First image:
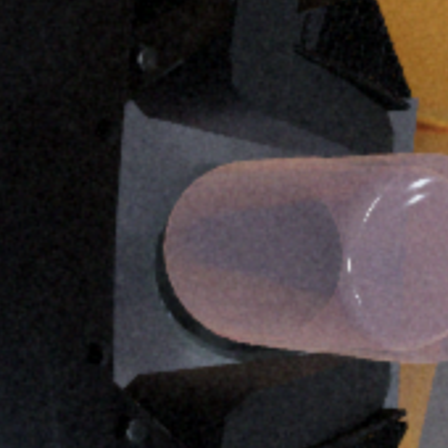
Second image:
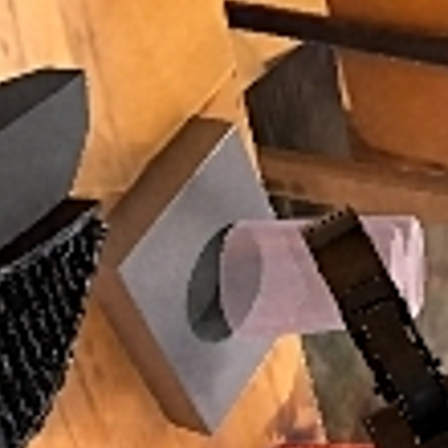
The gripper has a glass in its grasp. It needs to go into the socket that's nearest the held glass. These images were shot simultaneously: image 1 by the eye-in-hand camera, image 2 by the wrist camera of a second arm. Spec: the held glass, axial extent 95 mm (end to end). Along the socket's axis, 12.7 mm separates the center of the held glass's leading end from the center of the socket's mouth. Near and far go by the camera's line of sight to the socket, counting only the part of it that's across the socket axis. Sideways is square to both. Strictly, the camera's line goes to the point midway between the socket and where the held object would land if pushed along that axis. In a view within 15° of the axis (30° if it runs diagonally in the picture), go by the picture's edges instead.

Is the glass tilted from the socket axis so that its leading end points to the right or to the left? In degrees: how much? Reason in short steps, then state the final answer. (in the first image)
Leading end at [259, 252]
50 mm back along its center line: [342, 258]
If it were straight, that would be at [283, 252]
The difference has a component of 61.1 px to the right
At about 3.73 px/mm, that's 61.1 / 3.73 = 16.4 mm
Its tail end leans asin(16.4 / 50) = 19° that way, so its leading end points to the left
So: left, 19 deg
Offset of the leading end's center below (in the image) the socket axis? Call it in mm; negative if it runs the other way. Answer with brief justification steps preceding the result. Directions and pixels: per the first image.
Leading end at [259, 252], socket at [254, 271]
Gap along the axis ≈ 12.7 mm
Pushed straight in, it lands at [255, 252]
Its miss has a component of 19.5 px toward the top of the picture
Scale that way ≈ 3.09 px/mm
Offset = 19.5 / 3.09 = 6.3 mm
So: -6.3
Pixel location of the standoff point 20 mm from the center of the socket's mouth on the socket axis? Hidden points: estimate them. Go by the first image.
[262, 273]
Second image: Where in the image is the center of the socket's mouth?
[226, 282]
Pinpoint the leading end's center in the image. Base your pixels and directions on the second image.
[241, 279]
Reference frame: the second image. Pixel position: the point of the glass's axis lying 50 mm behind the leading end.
[333, 274]
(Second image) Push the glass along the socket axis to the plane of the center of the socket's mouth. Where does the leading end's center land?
[222, 275]
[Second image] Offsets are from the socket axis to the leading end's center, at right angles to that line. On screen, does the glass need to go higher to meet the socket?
No
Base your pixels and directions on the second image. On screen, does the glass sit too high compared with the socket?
Yes
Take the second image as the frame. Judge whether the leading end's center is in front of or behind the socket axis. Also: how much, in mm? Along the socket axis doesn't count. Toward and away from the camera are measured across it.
in front, 5.3 mm
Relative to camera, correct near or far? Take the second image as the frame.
Far
